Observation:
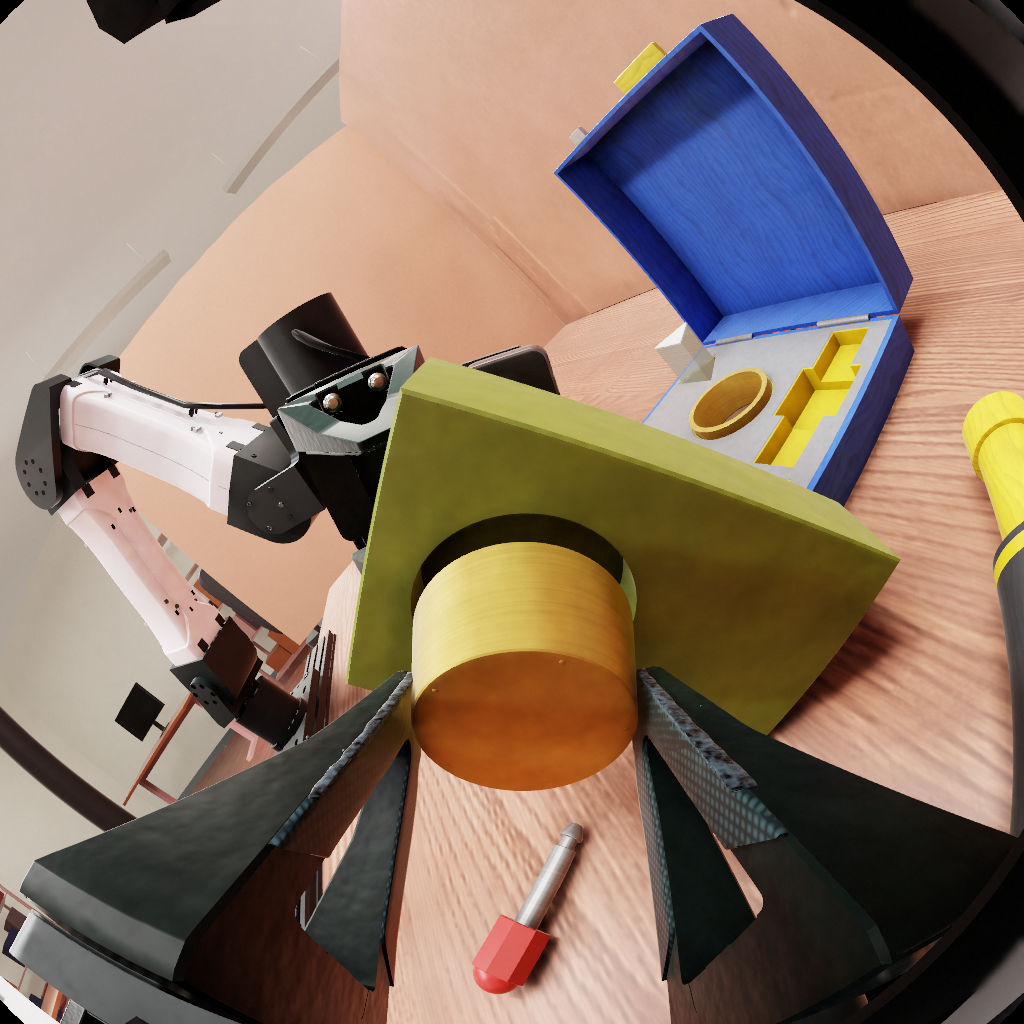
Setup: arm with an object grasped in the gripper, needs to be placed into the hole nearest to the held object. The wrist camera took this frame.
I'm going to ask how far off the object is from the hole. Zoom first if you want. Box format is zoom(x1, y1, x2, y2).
zoom(350, 390, 710, 750)
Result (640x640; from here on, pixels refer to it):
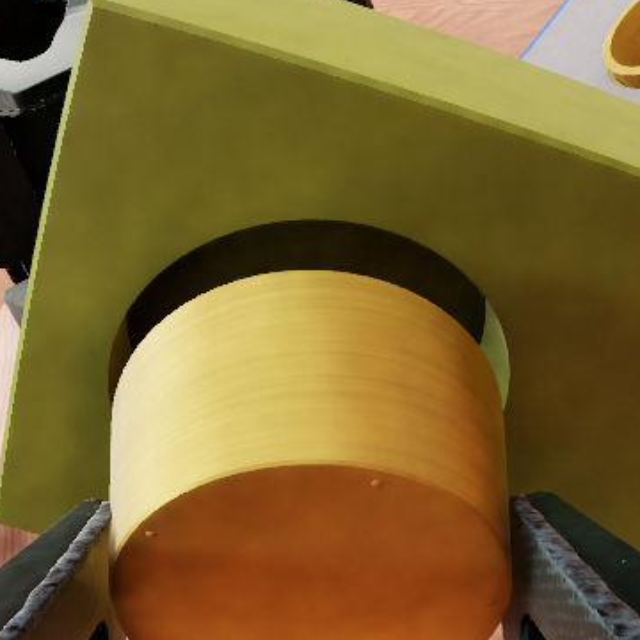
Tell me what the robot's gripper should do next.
Tilt the object's tail end 2 degrees away from the viewer, pivoting on its leading end. Then slide it straight in.
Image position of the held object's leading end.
(307, 440)
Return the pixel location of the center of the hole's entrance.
(309, 399)
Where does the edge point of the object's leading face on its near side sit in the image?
(301, 268)
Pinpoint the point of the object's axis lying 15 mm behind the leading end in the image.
(309, 522)
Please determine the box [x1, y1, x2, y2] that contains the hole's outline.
[109, 219, 508, 533]
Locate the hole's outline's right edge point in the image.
(508, 388)
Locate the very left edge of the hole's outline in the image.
(110, 403)
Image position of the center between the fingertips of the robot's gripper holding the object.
(312, 541)
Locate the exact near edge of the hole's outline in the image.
(302, 219)
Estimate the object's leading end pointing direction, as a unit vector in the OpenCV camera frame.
[0.01, -0.42, 0.91]
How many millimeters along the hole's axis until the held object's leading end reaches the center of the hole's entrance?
8.6 mm
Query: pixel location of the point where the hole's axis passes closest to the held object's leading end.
(311, 441)
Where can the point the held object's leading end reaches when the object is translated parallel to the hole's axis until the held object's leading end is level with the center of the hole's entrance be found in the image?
(306, 398)
